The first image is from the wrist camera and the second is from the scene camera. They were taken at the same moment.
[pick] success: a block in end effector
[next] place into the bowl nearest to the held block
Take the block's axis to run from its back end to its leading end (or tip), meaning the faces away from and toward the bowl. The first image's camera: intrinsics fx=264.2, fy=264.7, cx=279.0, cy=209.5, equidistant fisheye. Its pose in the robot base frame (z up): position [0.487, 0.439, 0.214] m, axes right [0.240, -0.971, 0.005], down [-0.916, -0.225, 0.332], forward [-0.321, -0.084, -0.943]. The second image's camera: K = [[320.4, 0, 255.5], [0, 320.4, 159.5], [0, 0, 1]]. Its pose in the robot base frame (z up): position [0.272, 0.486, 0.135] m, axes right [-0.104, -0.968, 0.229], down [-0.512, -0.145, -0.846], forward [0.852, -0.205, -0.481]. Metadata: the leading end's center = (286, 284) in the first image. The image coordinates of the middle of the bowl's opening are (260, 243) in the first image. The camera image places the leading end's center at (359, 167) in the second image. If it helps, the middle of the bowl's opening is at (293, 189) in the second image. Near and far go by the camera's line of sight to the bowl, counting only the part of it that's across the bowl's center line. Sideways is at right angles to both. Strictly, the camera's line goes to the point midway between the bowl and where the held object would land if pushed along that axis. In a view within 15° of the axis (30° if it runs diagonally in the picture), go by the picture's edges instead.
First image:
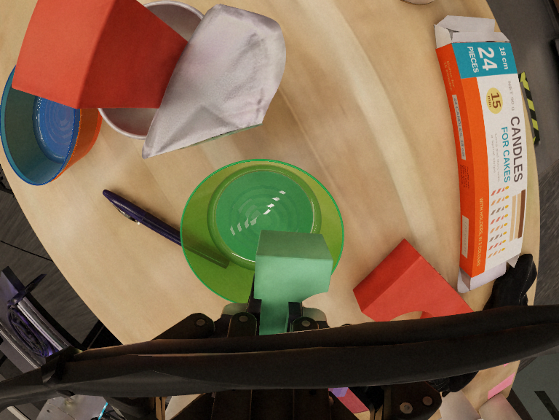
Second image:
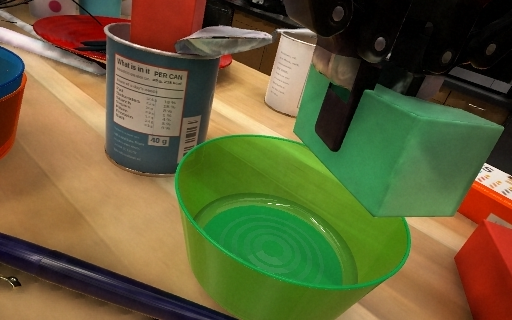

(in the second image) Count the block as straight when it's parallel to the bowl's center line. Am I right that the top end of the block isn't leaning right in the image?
Yes

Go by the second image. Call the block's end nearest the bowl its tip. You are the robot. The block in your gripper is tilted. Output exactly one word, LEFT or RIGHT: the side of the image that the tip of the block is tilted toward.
RIGHT

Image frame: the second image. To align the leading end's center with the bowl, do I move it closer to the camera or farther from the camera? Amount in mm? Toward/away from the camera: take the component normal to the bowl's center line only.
Farther, 1.3 mm

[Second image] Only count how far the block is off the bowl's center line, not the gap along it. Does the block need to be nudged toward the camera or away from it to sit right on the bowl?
Away from it

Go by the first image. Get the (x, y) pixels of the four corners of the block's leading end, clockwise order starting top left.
(260, 229), (322, 233), (307, 328), (255, 325)

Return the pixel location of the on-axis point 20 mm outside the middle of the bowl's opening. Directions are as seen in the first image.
(258, 257)

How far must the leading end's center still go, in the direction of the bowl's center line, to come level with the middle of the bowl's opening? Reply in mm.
25.0 mm

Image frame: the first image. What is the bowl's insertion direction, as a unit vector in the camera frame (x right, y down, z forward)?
[0.00, -0.33, 0.94]

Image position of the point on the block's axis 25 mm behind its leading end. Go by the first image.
(287, 307)

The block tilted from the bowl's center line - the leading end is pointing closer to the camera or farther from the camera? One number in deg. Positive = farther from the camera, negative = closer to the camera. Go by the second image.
-3

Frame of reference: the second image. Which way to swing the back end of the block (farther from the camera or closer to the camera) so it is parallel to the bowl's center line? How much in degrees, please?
Closer, 3°

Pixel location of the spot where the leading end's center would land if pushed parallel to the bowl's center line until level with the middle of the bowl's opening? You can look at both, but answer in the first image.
(285, 264)

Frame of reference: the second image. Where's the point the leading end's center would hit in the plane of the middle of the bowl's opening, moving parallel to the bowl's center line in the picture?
(339, 209)

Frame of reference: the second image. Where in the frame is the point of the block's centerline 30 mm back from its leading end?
(383, 104)

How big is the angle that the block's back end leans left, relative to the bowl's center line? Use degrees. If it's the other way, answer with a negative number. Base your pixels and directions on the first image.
1

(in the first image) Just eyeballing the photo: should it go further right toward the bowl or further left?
It should go further left.

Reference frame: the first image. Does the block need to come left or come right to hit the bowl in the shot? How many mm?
Left, 18.3 mm

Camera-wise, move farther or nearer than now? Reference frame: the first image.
Nearer

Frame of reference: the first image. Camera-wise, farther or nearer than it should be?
Farther
